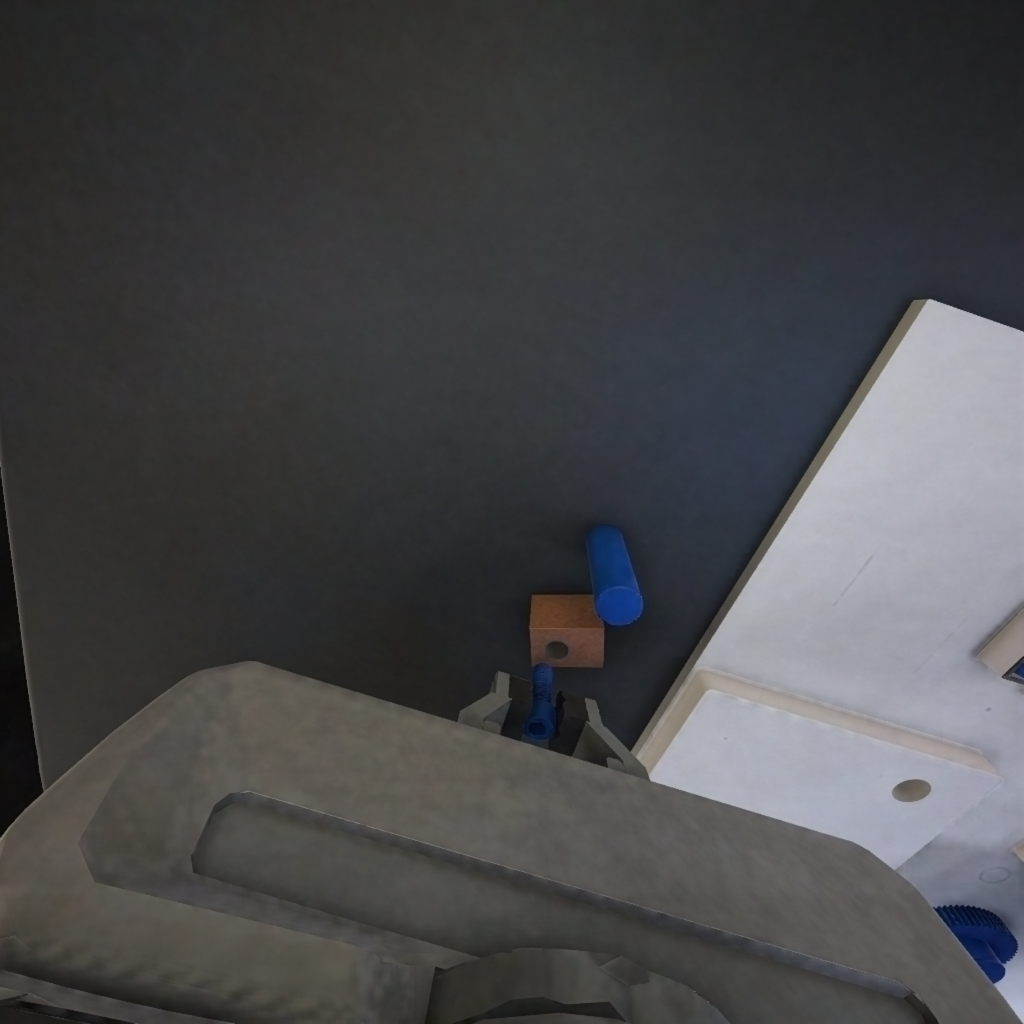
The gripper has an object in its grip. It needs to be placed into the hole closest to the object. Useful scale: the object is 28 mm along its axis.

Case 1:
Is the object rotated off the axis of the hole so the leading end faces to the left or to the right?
Right
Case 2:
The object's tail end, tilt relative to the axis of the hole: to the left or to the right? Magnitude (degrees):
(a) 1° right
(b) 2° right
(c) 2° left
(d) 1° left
c
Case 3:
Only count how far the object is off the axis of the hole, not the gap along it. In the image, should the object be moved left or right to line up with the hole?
Right
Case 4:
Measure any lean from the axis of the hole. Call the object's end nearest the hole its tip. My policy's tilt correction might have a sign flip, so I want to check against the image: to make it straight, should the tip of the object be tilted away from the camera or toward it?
The tip should be tilted away from the camera.
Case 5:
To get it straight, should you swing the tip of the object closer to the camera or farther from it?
farther
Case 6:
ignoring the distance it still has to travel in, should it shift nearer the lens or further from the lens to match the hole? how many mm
nearer the lens, 5.0 mm
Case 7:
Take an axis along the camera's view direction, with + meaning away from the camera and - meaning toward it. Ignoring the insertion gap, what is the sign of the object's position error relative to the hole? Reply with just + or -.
+
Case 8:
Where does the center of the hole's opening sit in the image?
(556, 650)
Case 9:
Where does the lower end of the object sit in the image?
(543, 669)
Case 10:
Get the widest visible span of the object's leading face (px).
19
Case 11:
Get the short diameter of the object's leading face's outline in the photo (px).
14
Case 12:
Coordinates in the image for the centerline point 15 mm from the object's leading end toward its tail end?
(541, 699)
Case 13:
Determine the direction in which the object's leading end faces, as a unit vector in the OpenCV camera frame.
[0.11, -0.46, 0.88]
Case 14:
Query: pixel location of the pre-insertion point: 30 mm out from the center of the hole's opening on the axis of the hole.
(557, 705)
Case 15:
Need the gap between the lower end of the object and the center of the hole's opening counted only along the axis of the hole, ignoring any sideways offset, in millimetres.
6.8
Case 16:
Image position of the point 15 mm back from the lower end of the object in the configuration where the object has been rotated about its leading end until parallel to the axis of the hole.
(542, 697)
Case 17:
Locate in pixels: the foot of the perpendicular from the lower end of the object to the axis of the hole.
(556, 661)
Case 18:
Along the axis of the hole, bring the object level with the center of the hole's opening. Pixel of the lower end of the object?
(543, 658)
